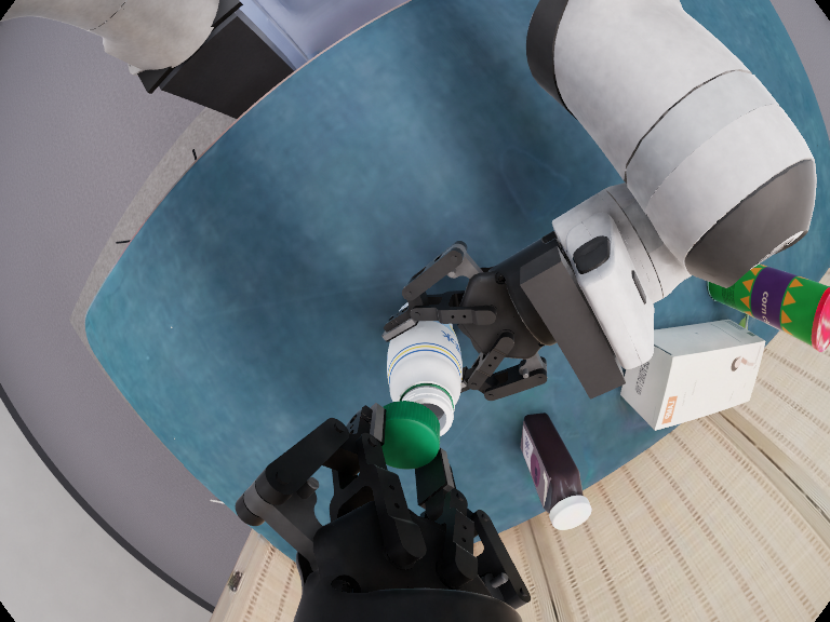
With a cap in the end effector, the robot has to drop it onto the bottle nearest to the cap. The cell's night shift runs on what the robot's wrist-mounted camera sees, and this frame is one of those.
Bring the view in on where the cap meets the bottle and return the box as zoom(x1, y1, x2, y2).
zoom(350, 340, 530, 520)
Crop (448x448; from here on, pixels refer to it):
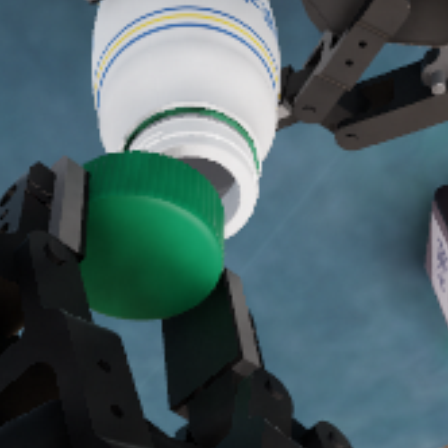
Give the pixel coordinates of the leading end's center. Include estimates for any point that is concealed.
(139, 218)
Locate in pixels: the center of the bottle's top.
(190, 198)
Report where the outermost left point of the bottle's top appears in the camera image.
(123, 197)
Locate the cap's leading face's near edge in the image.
(138, 149)
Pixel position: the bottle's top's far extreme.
(188, 249)
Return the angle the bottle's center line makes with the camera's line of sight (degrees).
35 degrees
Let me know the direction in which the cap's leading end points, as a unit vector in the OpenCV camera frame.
[0.05, -0.34, 0.94]
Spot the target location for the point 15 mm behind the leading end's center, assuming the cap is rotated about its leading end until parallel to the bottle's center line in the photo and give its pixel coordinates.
(137, 255)
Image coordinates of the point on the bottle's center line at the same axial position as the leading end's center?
(191, 226)
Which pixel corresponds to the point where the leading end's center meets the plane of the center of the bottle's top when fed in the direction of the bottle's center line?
(141, 190)
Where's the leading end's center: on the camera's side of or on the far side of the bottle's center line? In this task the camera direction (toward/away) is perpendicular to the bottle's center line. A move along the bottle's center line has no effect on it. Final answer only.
camera's side
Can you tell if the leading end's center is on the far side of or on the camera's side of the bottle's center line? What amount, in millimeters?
camera's side, 2.3 mm
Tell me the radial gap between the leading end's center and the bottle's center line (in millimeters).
12.9 mm
